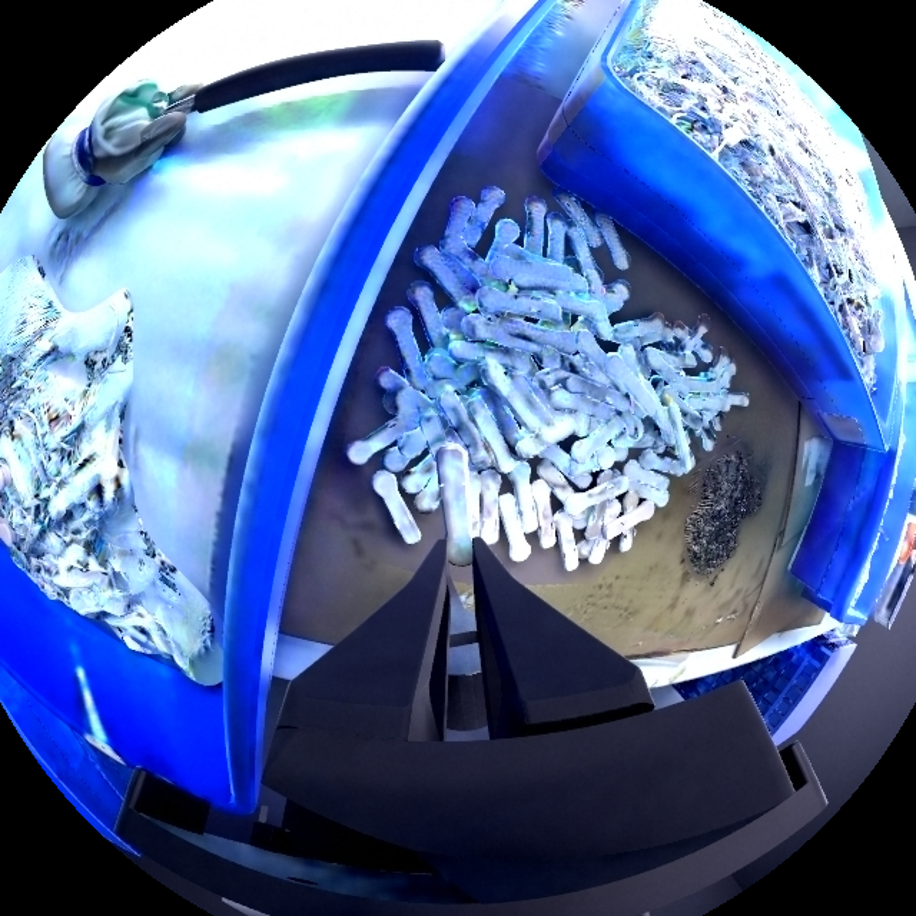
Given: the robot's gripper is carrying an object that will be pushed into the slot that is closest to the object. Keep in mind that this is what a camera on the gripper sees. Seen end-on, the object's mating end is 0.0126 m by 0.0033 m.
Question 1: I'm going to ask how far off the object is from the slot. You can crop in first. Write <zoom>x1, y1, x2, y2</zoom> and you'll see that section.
<zoom>300, 400, 590, 690</zoom>
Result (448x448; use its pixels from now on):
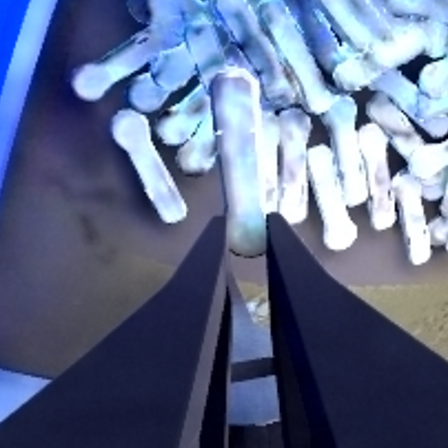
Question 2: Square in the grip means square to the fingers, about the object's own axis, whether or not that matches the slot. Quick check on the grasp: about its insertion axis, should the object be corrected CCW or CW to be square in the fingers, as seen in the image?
CCW
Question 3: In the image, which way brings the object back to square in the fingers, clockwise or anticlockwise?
anticlockwise
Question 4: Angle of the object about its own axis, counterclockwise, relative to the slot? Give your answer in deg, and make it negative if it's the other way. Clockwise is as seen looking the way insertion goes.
-16
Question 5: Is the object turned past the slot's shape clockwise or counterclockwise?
clockwise
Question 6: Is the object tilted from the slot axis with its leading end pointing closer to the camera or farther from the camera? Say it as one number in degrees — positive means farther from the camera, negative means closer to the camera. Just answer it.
-1
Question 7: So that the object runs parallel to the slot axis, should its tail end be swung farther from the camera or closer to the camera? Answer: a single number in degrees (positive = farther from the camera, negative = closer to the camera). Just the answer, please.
-1
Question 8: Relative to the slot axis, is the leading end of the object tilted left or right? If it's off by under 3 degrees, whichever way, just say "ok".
ok
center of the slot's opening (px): [245, 370]
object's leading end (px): [251, 257]
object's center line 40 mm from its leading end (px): [232, 75]
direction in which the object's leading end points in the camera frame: [0.10, 0.98, 0.20]
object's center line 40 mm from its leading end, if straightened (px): [233, 75]
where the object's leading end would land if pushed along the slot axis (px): [261, 367]
